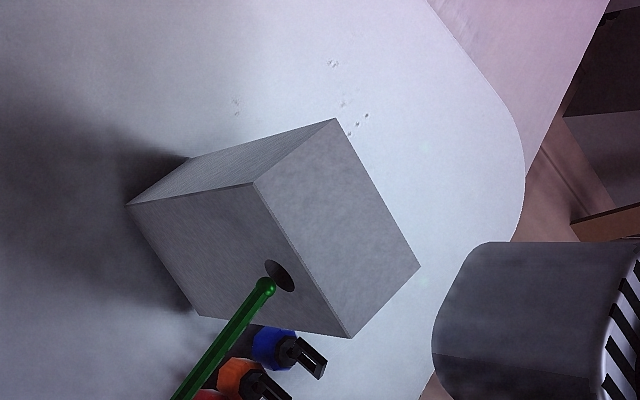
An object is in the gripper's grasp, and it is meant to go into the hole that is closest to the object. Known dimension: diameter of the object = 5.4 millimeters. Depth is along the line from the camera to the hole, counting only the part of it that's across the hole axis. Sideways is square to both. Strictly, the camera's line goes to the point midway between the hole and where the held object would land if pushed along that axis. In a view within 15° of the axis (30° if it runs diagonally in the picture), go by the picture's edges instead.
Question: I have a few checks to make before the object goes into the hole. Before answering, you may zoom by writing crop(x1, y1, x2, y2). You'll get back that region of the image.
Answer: crop(210, 160, 420, 370)
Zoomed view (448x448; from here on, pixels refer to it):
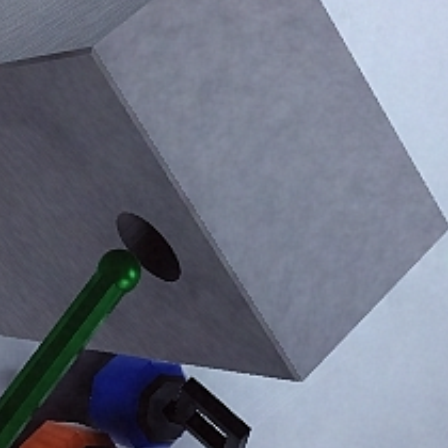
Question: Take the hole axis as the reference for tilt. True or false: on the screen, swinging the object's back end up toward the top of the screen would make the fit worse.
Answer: False
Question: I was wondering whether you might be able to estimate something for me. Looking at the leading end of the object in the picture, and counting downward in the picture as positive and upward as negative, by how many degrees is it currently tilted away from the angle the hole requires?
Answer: -11°
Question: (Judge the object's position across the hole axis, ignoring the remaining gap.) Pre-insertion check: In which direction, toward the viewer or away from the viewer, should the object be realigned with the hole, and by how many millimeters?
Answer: Away from the viewer, 9.6 mm
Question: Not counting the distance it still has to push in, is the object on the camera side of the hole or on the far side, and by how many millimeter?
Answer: On the camera side, 9.6 mm.
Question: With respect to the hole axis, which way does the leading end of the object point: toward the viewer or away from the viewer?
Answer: Toward
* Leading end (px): (132, 253)
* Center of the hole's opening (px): (147, 247)
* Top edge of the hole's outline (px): (118, 214)
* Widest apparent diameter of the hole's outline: 88 px
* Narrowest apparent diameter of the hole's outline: 35 px
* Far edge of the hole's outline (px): (134, 258)
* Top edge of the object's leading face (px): (116, 241)
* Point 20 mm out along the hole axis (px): (32, 350)
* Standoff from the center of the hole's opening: 6.2 mm
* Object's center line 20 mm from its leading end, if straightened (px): (8, 364)
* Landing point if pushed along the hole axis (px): (168, 221)
